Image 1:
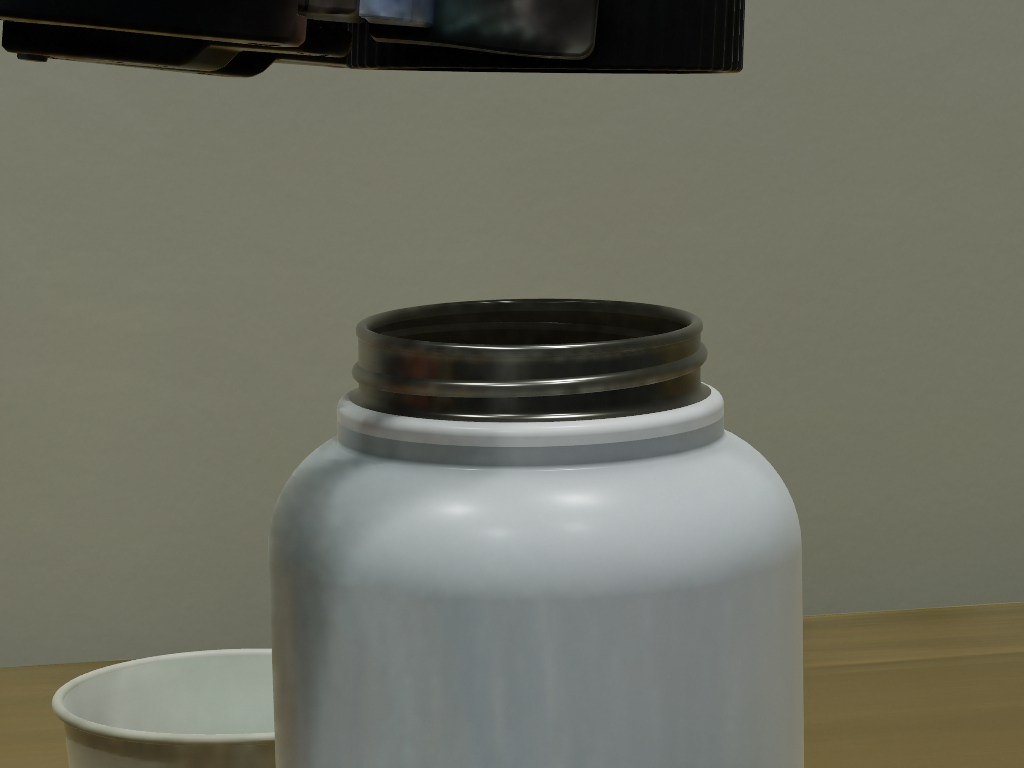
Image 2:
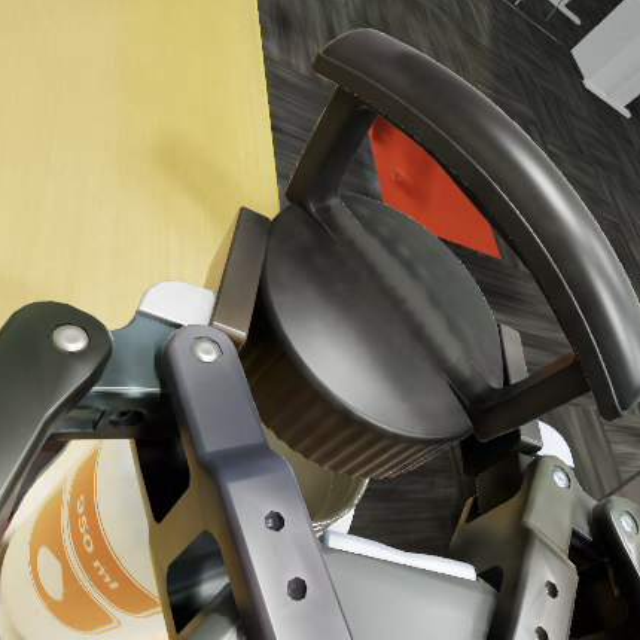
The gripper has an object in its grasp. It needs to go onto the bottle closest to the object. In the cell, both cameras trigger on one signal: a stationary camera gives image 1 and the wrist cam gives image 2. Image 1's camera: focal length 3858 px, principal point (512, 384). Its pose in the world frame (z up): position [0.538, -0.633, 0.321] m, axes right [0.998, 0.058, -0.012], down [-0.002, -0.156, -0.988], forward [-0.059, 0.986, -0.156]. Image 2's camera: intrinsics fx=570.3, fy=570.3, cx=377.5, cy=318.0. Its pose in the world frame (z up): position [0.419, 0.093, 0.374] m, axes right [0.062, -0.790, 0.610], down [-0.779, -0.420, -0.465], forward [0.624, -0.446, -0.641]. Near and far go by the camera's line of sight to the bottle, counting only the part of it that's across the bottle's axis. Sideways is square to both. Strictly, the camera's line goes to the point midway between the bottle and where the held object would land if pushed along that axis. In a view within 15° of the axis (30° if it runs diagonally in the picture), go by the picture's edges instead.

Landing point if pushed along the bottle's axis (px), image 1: (547, 311)
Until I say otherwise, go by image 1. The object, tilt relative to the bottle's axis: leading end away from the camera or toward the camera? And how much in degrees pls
Toward, 5°
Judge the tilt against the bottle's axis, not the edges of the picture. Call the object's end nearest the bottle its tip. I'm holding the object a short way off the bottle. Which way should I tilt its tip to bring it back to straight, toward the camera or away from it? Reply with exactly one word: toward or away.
away
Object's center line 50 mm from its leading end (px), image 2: (472, 232)
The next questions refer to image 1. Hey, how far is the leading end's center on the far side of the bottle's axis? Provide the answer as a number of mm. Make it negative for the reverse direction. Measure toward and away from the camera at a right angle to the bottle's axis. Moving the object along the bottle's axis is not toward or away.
12
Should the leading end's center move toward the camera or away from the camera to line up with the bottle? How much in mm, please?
Toward, 12 mm
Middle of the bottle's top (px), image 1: (529, 320)
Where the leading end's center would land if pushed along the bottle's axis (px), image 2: (269, 409)
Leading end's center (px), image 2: (347, 350)
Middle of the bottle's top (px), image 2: (300, 429)
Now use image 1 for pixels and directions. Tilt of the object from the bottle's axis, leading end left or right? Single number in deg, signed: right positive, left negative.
-1
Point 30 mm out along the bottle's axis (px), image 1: (527, 145)
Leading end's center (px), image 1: (544, 71)
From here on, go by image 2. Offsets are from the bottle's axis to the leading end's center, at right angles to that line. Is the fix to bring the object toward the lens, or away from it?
Away from the lens, 6 mm.
